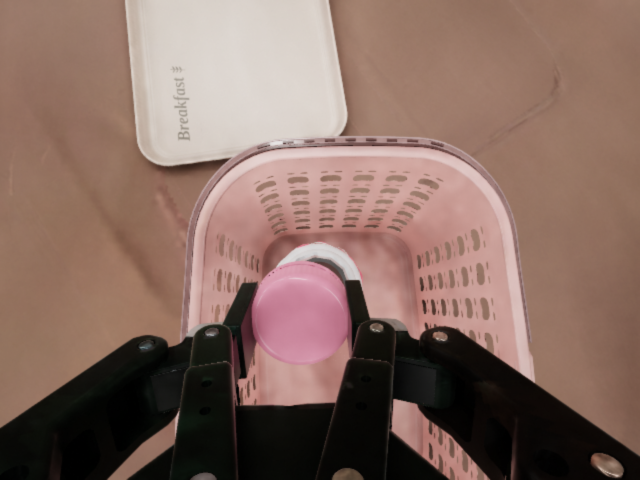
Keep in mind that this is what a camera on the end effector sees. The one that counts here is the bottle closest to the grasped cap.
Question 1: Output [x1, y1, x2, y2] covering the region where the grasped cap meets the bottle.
[220, 200, 400, 380]
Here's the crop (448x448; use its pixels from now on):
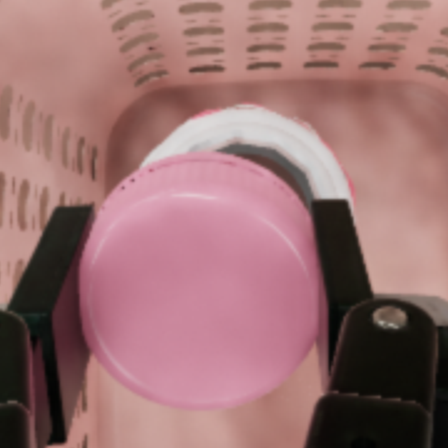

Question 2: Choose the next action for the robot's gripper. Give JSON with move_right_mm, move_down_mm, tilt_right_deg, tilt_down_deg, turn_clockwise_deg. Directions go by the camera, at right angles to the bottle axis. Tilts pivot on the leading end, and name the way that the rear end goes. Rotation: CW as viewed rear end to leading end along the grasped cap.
{"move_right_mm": 6.9, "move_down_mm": -7.7, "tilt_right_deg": 0, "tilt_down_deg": -23, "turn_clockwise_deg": 0}
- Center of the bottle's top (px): (243, 217)
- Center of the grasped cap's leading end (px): (203, 261)
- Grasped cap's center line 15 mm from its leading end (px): (199, 303)
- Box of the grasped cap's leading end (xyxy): [88, 151, 319, 364]
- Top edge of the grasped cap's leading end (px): (202, 151)
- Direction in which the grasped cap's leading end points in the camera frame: [0.00, -0.27, 0.96]
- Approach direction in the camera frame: [-0.01, 0.14, 0.99]
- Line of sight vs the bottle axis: 1°

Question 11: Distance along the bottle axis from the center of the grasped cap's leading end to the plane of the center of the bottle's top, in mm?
Can't tell exactly when looking along the axis: roughly 6 to 25 mm. A look from the side would settle it.
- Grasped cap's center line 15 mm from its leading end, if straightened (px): (199, 265)
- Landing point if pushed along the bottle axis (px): (207, 258)
